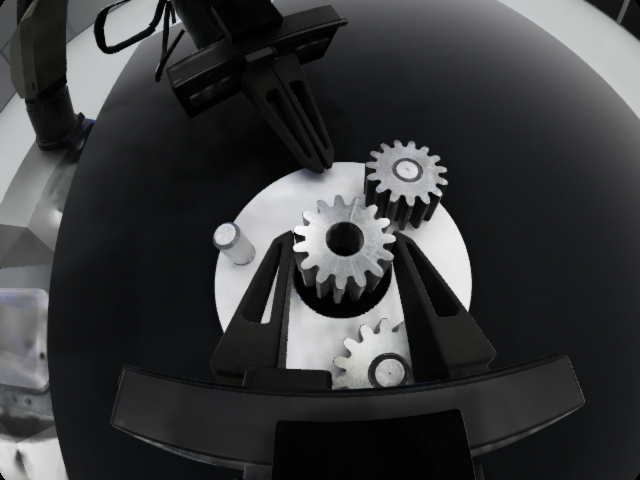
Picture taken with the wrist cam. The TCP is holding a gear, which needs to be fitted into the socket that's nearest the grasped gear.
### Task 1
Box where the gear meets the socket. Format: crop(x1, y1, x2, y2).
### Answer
crop(230, 190, 430, 390)
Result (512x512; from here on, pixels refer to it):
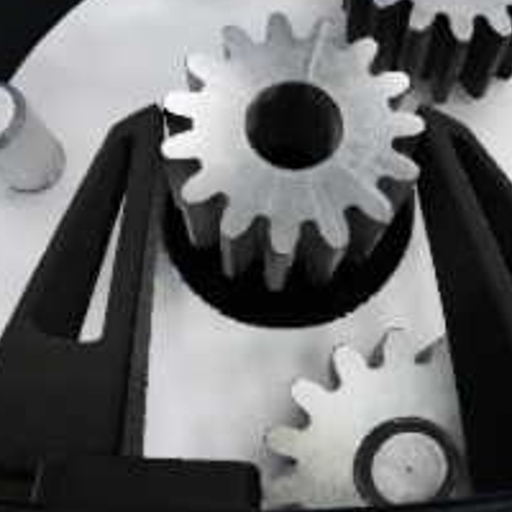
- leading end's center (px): [284, 182]
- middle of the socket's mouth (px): [285, 200]
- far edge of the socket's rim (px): [274, 86]
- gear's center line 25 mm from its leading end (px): [293, 127]
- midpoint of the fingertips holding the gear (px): [289, 119]
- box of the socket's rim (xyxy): [159, 86, 413, 327]
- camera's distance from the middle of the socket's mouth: 13.6 cm
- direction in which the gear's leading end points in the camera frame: [0.02, 0.42, 0.91]
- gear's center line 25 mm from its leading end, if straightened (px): [279, 127]
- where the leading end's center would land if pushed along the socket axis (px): [285, 188]
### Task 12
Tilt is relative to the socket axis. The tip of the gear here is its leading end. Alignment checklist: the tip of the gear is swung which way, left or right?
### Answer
left
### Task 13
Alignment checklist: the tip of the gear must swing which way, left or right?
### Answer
right
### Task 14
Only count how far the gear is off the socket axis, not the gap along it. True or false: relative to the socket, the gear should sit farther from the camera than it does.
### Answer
False
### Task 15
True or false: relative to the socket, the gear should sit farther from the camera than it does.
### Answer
False
